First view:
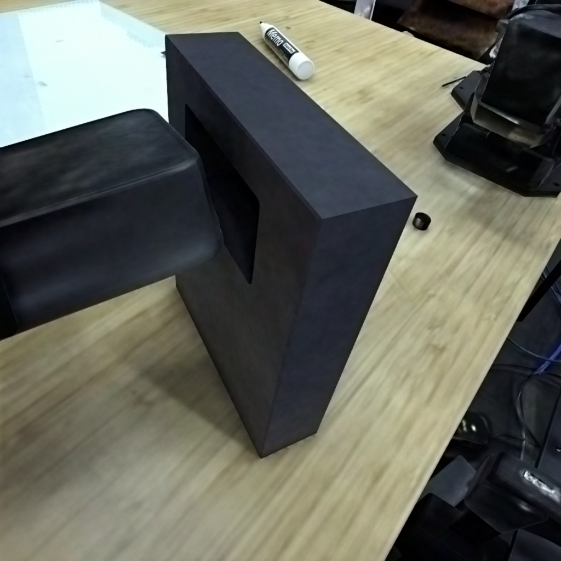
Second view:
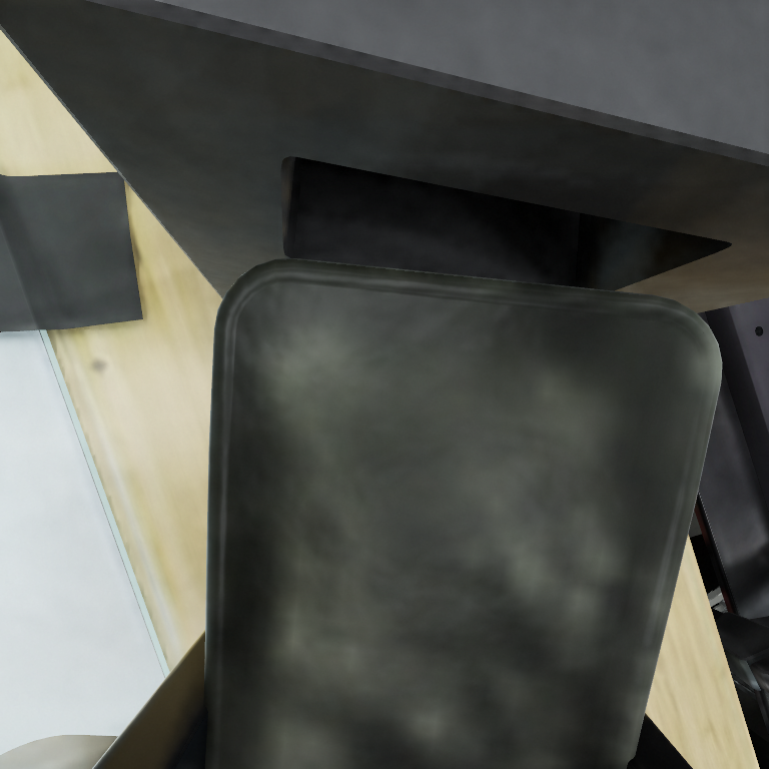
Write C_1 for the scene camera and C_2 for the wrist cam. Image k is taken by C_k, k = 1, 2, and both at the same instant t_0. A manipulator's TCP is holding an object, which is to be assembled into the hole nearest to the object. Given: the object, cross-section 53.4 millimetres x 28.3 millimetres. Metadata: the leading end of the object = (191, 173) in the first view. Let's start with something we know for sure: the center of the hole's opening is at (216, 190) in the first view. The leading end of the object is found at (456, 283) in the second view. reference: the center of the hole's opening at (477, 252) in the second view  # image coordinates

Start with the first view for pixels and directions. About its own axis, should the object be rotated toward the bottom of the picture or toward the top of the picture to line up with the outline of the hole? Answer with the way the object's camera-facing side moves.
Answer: down

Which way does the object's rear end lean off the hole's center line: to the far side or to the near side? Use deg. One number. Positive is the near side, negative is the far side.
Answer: -5

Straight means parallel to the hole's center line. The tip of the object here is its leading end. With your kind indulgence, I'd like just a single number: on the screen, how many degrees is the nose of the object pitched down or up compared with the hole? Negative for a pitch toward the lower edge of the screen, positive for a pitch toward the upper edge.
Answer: +8°

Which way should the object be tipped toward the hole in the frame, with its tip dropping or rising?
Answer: dropping
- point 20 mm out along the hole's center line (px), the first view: (151, 203)
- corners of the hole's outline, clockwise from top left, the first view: (184, 100), (261, 204), (251, 287), (185, 181)
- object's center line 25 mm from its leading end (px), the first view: (108, 200)
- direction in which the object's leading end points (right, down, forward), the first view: [0.88, -0.38, 0.29]
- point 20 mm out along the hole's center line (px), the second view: (466, 390)
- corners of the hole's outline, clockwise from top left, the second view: (271, 151), (745, 245), (579, 303), (285, 258)
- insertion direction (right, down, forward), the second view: [0.09, -0.99, 0.05]
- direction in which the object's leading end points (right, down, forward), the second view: [0.10, -0.99, -0.11]
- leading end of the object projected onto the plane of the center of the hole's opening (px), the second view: (460, 235)
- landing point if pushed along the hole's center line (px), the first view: (211, 169)
